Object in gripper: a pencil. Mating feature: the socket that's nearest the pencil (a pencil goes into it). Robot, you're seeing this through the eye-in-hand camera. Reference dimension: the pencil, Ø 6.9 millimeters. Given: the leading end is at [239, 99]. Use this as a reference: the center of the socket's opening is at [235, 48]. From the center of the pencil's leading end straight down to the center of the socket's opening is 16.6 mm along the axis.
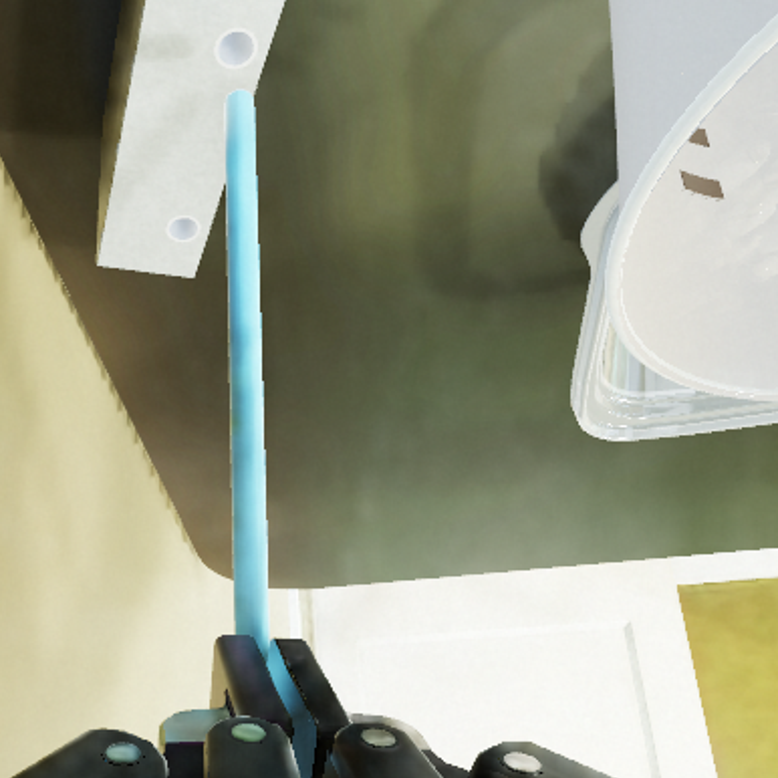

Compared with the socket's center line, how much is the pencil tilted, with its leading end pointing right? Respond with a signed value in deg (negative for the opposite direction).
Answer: 0
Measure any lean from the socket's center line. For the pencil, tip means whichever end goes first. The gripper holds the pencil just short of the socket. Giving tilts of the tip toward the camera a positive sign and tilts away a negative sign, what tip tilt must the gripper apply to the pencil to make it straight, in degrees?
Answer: -6°
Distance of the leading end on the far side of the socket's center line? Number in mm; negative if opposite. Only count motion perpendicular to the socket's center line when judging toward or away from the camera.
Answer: +0.3
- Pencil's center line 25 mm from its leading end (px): [241, 188]
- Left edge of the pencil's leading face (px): [224, 101]
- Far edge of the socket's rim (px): [236, 65]
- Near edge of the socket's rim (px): [235, 31]
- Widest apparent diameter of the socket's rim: 37 px
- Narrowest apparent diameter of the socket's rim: 33 px
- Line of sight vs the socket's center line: 37°
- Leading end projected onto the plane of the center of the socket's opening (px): [237, 49]
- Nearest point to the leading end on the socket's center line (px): [237, 98]
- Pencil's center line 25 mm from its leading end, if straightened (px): [241, 179]
